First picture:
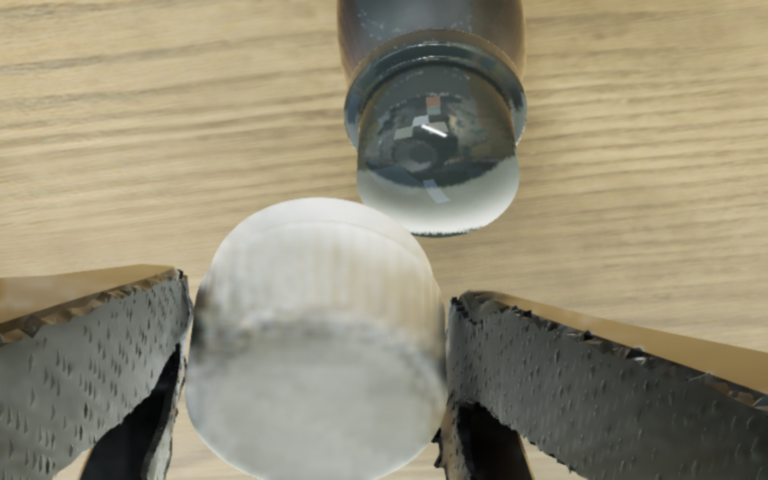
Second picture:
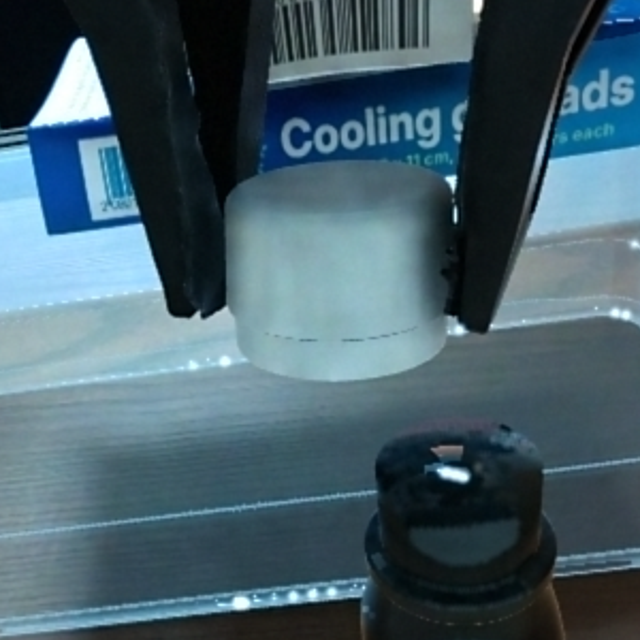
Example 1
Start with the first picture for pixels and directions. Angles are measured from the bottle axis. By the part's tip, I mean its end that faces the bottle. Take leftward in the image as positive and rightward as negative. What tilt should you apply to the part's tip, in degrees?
-2°
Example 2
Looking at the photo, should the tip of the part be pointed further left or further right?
It should be pointed further right.
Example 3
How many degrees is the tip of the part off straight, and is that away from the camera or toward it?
9°, away from the camera
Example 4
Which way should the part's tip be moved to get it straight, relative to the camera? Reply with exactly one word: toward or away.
toward
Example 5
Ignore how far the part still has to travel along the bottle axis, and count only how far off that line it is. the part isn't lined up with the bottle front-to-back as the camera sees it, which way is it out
forward, toward the camera
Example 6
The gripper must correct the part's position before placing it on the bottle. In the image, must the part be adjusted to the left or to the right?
To the right
